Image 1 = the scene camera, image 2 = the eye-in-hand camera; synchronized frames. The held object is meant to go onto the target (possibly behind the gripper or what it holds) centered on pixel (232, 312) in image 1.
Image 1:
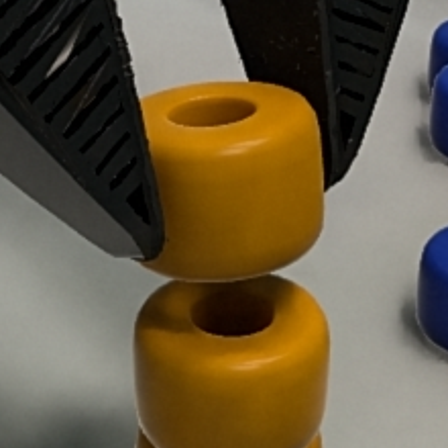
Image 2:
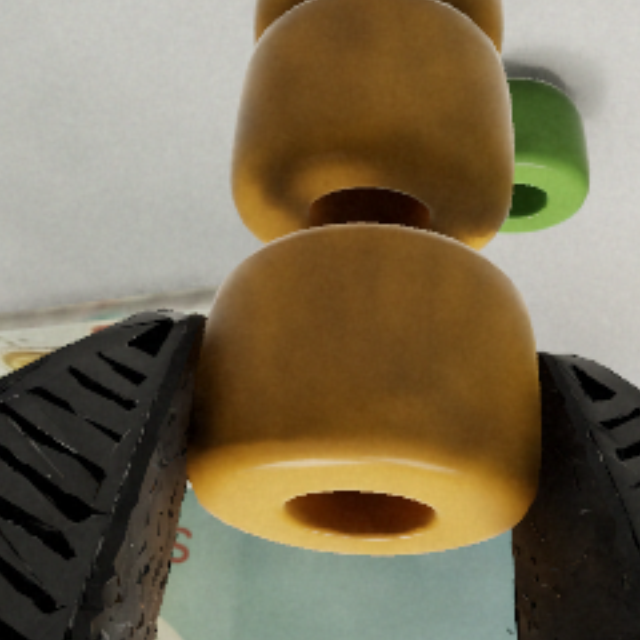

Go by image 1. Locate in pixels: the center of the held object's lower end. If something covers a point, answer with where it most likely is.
(224, 244)

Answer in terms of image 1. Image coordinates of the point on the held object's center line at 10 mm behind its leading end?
(217, 175)

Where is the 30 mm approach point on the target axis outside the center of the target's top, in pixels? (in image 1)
(234, 114)

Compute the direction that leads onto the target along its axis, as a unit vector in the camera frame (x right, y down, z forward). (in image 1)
[-0.04, 0.82, 0.58]

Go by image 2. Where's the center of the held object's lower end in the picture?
(371, 307)

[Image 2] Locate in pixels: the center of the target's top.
(369, 222)

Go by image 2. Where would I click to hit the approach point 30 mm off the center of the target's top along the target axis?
(350, 541)

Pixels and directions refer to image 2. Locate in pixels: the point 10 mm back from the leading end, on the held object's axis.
(366, 410)

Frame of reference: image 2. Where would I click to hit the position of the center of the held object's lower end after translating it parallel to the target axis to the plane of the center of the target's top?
(376, 210)

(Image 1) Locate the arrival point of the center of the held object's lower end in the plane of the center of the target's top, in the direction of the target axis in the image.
(224, 304)

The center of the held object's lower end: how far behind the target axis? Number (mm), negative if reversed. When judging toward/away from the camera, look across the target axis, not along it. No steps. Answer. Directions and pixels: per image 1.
2

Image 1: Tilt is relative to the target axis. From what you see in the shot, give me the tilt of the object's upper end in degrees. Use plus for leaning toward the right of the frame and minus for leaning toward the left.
-5.6°

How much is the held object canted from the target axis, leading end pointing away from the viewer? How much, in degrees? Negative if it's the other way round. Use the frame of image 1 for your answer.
-5.6

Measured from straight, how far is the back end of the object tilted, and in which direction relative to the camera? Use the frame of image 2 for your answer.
8.0°, toward the camera

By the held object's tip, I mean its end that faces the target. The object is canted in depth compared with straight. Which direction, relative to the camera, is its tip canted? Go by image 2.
Away from the camera
